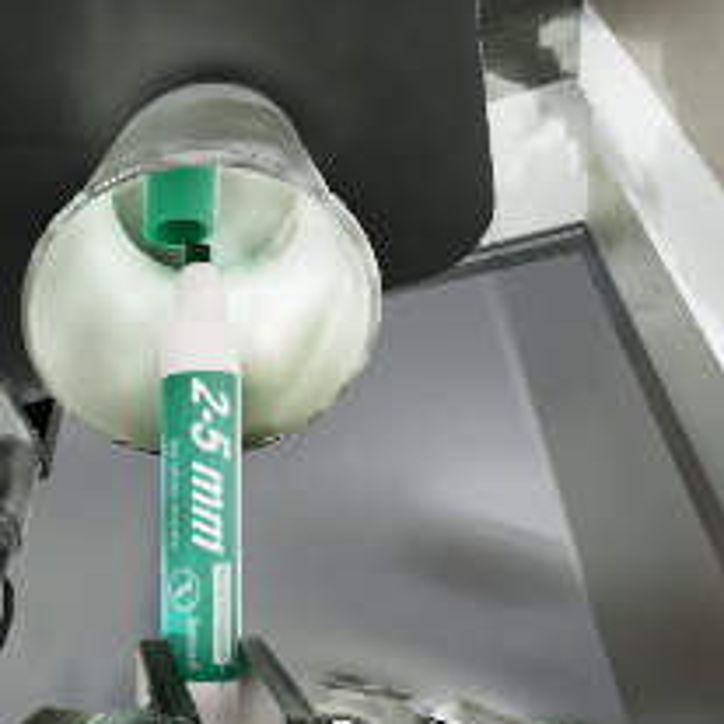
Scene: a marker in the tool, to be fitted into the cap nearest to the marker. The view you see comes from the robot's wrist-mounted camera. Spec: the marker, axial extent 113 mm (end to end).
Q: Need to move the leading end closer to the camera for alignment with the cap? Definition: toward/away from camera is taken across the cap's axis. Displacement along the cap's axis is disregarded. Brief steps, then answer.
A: Leading end at (196, 239), cap at (179, 232)
Gap along the axis ≈ 4.0 mm
Pushed straight in, it lands at (196, 222)
Its miss has a component of 8.7 px closer to the camera
Scale that way ≈ 2.21 px/mm
Offset = 8.7 / 2.21 = 3.9 mm
So: no
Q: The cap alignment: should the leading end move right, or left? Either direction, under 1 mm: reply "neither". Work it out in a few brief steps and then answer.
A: Leading end at (196, 239), cap at (179, 232)
Gap along the axis ≈ 4.0 mm
Pushed straight in, it lands at (196, 222)
Its miss has a component of 17.1 px right
Scale that way ≈ 4.56 px/mm
Offset = 17.1 / 4.56 = 3.8 mm
So: left
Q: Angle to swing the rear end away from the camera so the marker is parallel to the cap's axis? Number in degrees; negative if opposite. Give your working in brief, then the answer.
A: If it were straight, the marker would be seen about 64° from end-on
It's seen about 68° from end-on
Its rear end leans 68 - 64 = 4° farther from the camera, so its leading end points closer to the camera
So: -4
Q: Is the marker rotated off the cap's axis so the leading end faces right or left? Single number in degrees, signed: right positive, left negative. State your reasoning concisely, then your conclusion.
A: Leading end at (196, 239)
50 mm back along its center line: (196, 467)
If it were straight, that would be at (193, 464)
The difference has a component of 3.4 px right
At about 4.69 px/mm, that's 3.4 / 4.69 = 0.7 mm
Its rear end leans asin(0.7 / 50) = 1° that way, so its leading end points left
So: -1
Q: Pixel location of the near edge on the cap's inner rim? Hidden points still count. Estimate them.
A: (179, 218)
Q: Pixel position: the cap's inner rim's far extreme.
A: (179, 245)
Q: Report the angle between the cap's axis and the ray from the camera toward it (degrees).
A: 63 degrees
